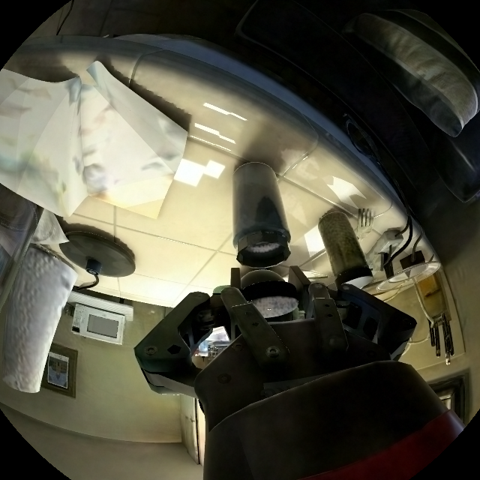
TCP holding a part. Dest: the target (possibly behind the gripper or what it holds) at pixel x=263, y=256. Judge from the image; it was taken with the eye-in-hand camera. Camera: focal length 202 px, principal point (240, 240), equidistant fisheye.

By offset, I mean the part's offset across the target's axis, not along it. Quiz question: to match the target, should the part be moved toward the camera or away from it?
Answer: Toward it

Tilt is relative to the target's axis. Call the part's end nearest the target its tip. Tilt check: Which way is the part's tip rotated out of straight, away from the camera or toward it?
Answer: The tip is rotated 6° away from the camera.
